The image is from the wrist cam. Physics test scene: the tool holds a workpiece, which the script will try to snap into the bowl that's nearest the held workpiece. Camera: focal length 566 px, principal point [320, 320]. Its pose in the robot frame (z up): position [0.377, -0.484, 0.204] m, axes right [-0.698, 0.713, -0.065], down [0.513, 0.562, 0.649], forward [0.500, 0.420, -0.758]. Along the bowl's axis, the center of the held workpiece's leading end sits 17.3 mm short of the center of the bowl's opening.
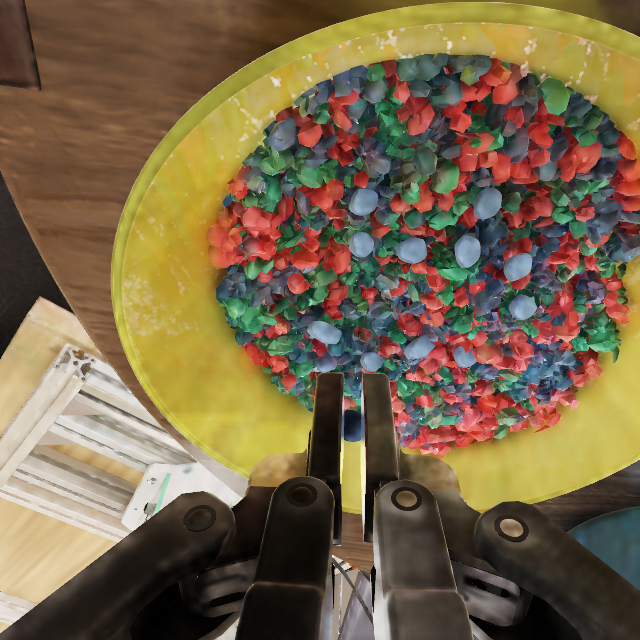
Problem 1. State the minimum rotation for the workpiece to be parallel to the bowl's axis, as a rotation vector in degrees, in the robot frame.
[-9, 9, 0]

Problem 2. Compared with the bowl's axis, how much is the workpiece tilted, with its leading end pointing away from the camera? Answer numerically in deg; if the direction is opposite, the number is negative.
12

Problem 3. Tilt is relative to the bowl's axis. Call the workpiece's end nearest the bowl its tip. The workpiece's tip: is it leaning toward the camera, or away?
away

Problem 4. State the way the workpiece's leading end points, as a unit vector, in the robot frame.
[0.15, 0.15, -0.98]

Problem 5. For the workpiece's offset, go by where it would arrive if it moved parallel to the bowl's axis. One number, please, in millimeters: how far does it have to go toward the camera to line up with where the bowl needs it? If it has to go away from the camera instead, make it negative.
+8 mm

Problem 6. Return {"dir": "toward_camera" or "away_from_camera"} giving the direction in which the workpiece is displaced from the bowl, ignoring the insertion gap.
{"dir": "away_from_camera"}

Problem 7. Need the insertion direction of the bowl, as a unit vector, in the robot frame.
[0.00, 0.00, -1.00]

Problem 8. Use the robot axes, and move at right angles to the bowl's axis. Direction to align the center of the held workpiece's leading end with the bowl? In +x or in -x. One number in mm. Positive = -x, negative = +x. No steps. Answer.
21

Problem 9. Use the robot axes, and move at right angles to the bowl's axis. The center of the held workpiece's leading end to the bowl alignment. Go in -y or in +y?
+y
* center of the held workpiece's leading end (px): [351, 420]
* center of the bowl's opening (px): [423, 353]
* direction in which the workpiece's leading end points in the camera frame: [0.06, -0.47, 0.88]
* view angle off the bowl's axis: 44°
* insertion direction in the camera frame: [0.07, -0.65, 0.76]
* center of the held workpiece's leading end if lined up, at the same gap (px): [428, 399]
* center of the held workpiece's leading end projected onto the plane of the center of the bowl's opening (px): [353, 374]
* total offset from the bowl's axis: 22 mm
